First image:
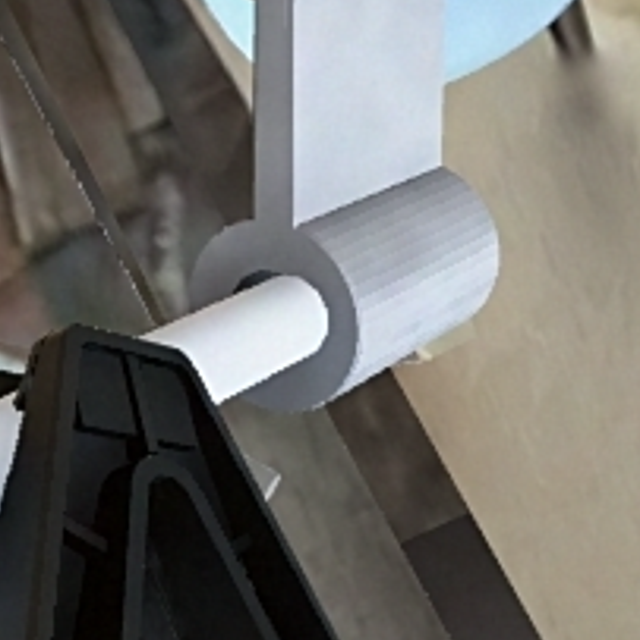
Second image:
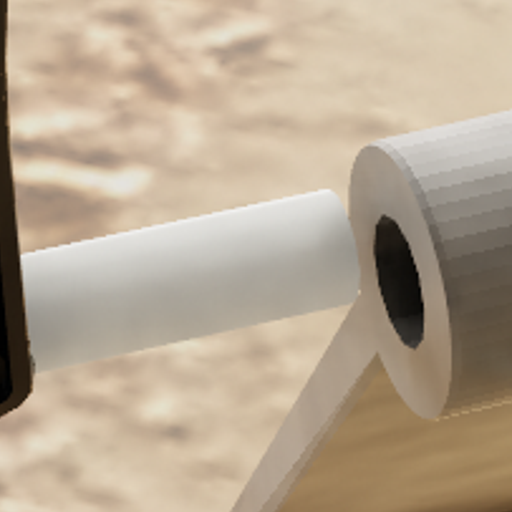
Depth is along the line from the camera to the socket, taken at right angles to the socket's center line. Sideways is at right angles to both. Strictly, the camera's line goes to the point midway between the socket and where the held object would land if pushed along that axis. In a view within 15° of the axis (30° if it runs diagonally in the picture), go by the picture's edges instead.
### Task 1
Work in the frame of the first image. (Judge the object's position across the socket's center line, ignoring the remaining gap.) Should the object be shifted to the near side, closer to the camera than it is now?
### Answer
No
